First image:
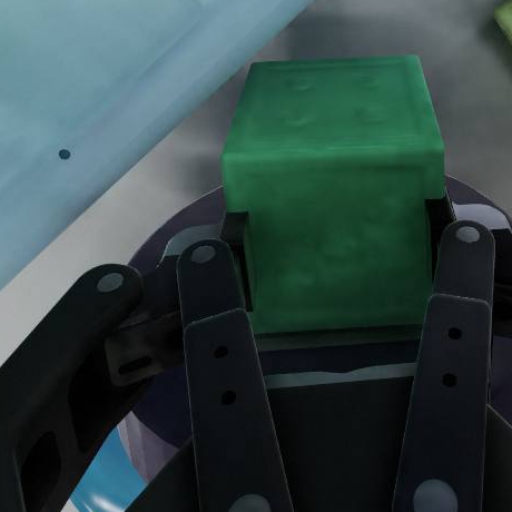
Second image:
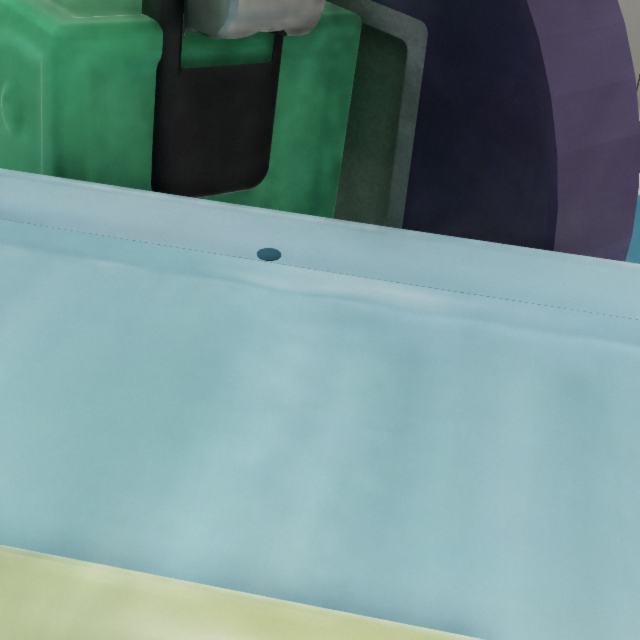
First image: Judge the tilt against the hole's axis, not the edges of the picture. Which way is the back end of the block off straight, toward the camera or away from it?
Toward the camera, by 4°.
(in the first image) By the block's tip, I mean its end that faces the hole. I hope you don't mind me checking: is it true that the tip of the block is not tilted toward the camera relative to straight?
Yes
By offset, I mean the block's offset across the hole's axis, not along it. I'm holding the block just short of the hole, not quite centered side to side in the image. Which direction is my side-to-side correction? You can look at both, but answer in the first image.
Leftward.
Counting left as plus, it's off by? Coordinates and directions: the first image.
-5.4 mm
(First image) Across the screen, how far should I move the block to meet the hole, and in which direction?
5.4 mm to the left
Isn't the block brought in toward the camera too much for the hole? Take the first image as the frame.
Yes
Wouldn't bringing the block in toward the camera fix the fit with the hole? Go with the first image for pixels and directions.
No
